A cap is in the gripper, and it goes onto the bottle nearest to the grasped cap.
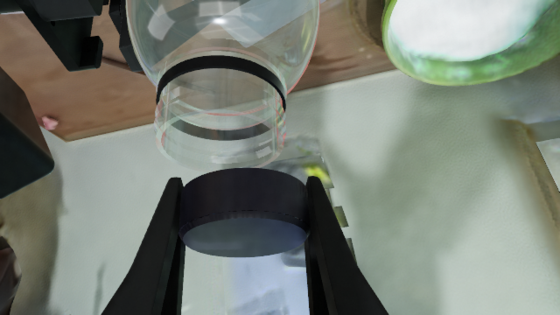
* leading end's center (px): (245, 196)
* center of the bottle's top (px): (220, 145)
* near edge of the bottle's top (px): (219, 109)
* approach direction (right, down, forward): [-0.03, -0.88, 0.48]
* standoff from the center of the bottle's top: 10 mm
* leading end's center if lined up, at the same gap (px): (219, 175)
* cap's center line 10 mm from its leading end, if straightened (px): (244, 227)
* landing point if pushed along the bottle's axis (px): (245, 168)
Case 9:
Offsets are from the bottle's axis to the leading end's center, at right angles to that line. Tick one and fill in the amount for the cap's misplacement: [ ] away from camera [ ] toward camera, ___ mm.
Away from camera, 14 mm
